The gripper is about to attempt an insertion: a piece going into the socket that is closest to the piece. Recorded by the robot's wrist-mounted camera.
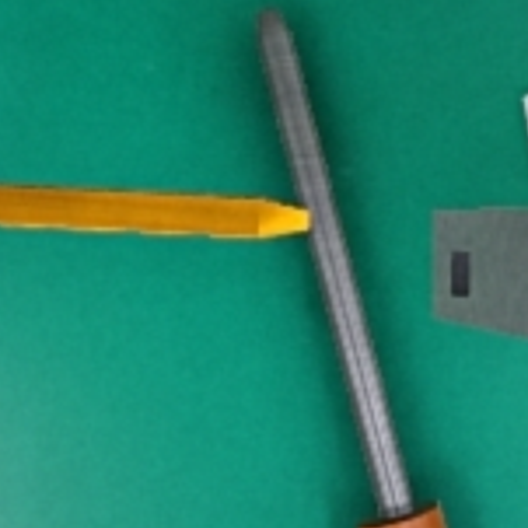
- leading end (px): (310, 219)
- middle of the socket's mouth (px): (460, 274)
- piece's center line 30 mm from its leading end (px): (64, 207)
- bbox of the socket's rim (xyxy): [451, 250, 470, 298]
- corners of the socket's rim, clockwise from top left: (451, 250), (470, 252), (469, 298), (451, 295)
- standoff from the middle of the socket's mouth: 18.1 mm
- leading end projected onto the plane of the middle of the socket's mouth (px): (444, 219)
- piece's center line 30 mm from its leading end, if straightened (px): (61, 221)
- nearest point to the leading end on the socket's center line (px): (323, 277)
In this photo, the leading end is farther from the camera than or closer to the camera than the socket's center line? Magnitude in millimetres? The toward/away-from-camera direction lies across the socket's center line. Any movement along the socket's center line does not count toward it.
farther, 4.9 mm
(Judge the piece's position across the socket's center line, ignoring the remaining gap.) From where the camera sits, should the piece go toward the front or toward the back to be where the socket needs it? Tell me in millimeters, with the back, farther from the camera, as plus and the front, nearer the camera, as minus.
-4.9 mm
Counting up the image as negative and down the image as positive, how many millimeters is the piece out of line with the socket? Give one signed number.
-7.0 mm
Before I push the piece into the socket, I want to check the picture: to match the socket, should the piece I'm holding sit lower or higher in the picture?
lower
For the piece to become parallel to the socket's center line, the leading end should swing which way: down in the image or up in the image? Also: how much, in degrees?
up, 4°
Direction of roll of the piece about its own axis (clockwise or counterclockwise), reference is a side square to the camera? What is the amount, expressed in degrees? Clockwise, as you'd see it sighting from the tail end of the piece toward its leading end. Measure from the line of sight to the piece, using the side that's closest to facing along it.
Hard to tell from this view: probably between 13° clockwise and 27° counterclockwise. I'd look again from closer, or from another side.
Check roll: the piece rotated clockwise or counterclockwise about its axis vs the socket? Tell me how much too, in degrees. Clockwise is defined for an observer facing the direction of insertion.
Hard to tell from this view: probably between 26° clockwise and 14° counterclockwise. I'd look again from closer, or from another side.
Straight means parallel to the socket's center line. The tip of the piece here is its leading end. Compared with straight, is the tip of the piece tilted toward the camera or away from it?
The tip is tilted 19° toward the camera.
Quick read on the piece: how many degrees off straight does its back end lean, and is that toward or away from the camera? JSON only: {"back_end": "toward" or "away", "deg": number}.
{"back_end": "away", "deg": 19}
